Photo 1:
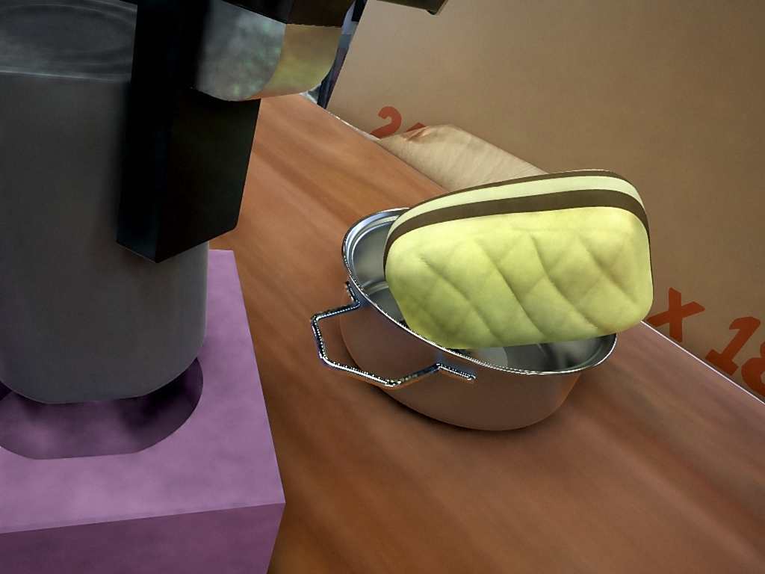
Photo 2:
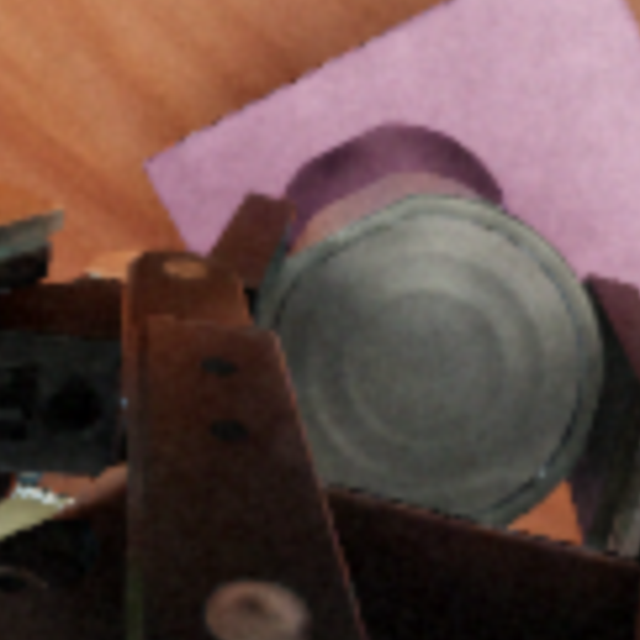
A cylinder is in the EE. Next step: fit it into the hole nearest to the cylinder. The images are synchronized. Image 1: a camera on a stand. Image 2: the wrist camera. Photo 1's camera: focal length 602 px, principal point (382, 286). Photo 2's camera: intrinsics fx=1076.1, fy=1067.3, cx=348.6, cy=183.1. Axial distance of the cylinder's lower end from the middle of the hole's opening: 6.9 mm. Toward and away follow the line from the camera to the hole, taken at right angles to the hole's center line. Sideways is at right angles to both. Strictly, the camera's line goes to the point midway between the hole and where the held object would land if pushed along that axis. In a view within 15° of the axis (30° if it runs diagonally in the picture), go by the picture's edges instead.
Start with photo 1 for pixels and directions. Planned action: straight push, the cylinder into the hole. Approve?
No. Tilt the cylinder's back end 5.0° right and 4.5° away from the camera, pivoting on its leading end. Move the cylinder 1.5 mm left and 7.9 mm towards the camera. Then guide it straight in.
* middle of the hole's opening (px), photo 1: (94, 379)
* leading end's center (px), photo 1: (102, 329)
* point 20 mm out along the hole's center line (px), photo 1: (94, 302)
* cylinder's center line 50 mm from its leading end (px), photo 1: (75, 108)
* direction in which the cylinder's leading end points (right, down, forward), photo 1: [-0.20, 0.76, 0.62]
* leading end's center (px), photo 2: (407, 290)
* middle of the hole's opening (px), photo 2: (392, 240)
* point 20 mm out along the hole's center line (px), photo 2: (390, 266)
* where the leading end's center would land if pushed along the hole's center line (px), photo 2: (407, 280)
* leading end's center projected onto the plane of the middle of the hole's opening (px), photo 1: (102, 353)
